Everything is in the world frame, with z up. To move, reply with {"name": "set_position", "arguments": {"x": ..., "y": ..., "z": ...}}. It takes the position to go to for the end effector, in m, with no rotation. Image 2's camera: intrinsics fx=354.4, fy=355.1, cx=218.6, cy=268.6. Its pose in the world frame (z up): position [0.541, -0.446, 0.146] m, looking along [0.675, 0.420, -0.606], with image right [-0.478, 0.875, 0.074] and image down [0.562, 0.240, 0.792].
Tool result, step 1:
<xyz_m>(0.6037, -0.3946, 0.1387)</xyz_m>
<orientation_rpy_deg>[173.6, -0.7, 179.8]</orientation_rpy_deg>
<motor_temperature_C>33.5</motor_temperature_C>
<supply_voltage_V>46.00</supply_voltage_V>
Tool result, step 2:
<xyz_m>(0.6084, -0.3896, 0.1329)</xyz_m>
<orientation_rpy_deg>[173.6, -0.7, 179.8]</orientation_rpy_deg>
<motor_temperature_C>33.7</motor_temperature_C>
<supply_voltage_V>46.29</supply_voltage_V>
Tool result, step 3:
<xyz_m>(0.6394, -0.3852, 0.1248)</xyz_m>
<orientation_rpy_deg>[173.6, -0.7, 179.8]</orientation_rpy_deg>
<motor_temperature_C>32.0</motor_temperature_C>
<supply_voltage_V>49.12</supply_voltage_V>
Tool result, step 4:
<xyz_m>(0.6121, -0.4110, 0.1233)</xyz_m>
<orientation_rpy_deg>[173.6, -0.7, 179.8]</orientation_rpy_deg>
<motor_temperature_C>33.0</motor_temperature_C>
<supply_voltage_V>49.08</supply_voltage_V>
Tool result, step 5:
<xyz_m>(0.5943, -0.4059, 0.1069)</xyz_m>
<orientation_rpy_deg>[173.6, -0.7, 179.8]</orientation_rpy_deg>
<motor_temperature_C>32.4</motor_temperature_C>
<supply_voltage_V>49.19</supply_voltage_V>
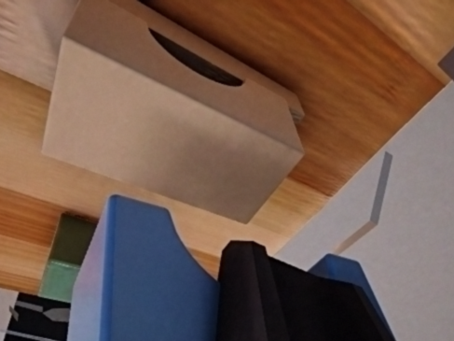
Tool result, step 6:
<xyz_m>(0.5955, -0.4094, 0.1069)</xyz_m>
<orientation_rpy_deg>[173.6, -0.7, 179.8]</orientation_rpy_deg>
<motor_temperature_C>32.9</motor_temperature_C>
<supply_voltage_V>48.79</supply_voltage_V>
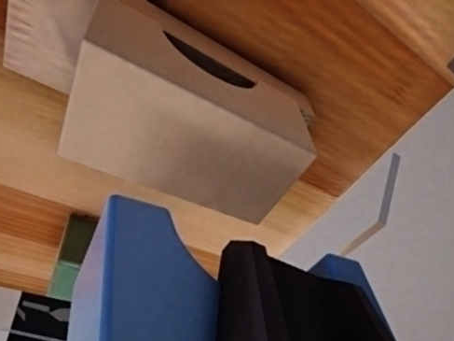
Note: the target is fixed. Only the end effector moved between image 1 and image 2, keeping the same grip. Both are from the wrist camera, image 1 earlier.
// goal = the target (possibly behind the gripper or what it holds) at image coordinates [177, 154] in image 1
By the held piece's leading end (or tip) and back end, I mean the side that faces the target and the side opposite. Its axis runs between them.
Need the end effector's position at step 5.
(0.5943, -0.4059, 0.1069)
